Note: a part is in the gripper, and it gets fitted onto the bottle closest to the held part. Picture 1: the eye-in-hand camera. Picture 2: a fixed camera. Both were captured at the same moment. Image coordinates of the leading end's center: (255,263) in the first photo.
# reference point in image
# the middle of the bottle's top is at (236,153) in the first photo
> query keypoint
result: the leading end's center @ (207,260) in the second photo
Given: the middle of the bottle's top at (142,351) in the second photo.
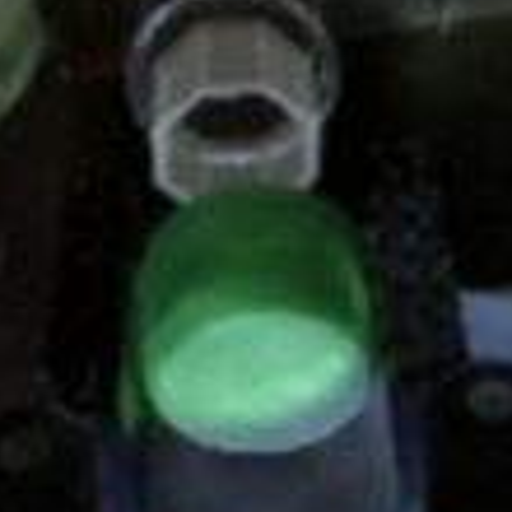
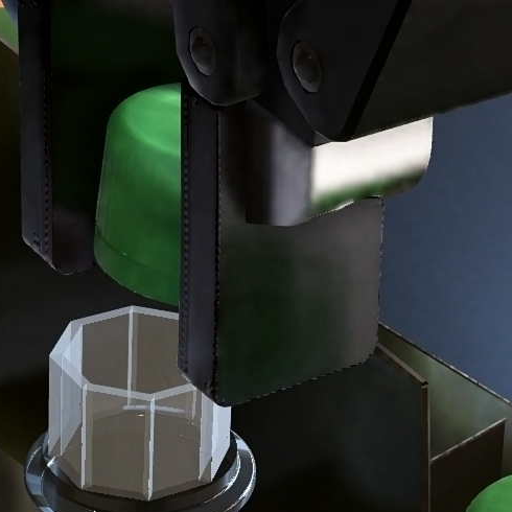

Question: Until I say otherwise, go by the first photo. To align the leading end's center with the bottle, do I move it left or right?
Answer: Left

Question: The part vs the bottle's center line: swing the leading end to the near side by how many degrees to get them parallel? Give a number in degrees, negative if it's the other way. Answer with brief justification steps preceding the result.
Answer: Leading end at (255,263)
10 mm back along its center line: (260,331)
If it were straight, that would be at (259,325)
The difference has a component of 6.9 px to the far side
At about 6.91 px/mm, that's 6.9 / 6.91 = 1.0 mm
Its tail end leans asin(1.0 / 10) = 6° that way, so its leading end points to the near side
Answer: -6

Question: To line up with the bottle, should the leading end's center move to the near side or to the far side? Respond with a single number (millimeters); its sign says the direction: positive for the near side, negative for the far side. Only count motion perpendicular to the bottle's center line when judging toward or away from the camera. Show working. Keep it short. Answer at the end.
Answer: The first photo: leading end at (255,263), bottle at (236,153)
The second photo: leading end at (207,260), bottle at (142,351)
Let g be the gap along the axis, d the offset away from the first photo's camera, and s the offset to the right in the first photo
s ≈ 1.6 mm
In the first photo it looks 12.5 mm out along the axis: 0.61 g + 0.79 d - 0.01 s = 12.5
In the second photo it looks 7.1 mm across the axis (right is positive): 0.86 d - 0.5 s = 7.1
Solving: g = 8.6 mm, d = 9.2 mm
Answer: 9.2
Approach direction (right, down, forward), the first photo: [-0.08, -0.46, 0.88]
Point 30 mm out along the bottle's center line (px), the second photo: (146,114)
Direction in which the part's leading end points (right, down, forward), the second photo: [-0.14, 0.88, 0.46]
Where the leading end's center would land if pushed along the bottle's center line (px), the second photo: (205,325)
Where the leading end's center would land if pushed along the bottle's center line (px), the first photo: (252,214)

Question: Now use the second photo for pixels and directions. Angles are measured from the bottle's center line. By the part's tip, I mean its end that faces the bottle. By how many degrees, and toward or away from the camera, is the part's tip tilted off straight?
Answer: 3 degrees, toward the camera.

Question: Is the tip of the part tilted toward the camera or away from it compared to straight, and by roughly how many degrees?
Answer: Toward the camera, 3°
